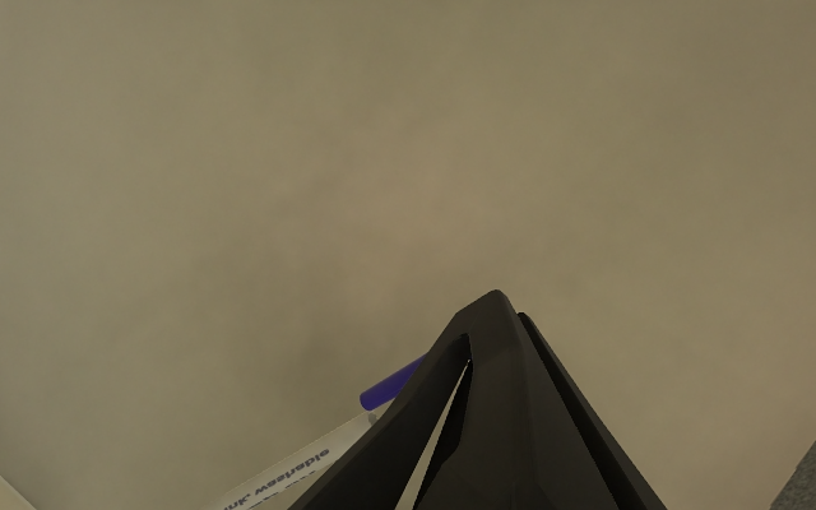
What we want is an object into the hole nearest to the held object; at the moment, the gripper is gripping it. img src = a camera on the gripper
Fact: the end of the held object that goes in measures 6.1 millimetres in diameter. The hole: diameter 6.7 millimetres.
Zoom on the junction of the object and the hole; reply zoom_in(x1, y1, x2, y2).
zoom_in(320, 310, 450, 440)
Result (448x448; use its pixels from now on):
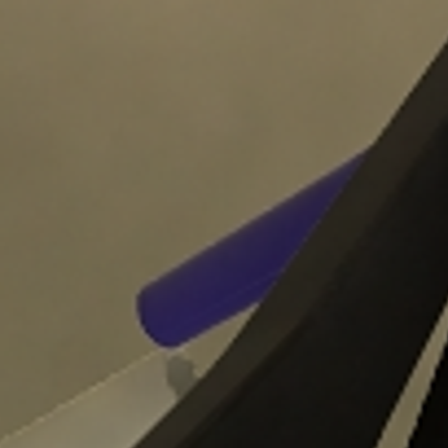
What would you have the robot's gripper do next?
Swing the object's back end 26 degrees to the far side, pivoting on its leading end. Shift the object 6 mm toward the bottom of the picture and 7 mm to the far side. Then slide it straight in.
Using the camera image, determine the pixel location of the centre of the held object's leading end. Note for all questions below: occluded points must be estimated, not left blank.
(164, 313)
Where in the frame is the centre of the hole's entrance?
(187, 387)
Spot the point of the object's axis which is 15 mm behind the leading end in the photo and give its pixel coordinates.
(278, 247)
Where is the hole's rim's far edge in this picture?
(198, 379)
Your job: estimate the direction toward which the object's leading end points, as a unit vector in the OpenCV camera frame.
[-0.66, 0.52, 0.55]
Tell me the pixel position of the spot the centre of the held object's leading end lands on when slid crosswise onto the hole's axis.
(222, 366)
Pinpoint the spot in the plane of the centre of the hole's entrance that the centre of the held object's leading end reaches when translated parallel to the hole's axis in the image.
(128, 335)
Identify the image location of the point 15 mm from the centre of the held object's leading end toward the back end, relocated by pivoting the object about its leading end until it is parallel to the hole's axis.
(312, 226)
